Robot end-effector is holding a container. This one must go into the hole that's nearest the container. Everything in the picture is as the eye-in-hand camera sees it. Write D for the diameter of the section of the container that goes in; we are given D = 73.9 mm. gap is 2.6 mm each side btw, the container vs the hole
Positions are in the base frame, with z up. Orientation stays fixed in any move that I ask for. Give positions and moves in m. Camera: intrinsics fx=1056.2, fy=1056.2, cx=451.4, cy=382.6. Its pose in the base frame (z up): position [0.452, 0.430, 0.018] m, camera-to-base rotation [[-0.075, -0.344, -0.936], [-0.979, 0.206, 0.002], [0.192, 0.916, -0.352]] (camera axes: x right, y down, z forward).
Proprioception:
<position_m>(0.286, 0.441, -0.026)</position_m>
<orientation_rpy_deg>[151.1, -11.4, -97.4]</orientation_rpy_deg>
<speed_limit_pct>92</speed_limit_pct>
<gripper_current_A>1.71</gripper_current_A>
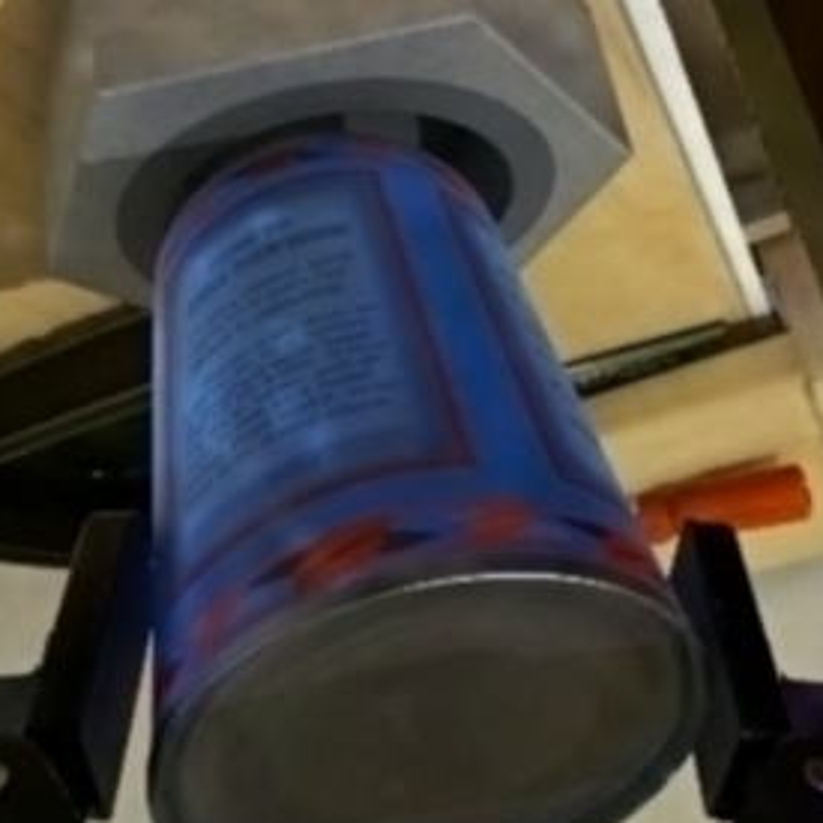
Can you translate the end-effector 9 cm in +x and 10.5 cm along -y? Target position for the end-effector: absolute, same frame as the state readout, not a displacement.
(0.376, 0.336, -0.026)
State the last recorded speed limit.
92%
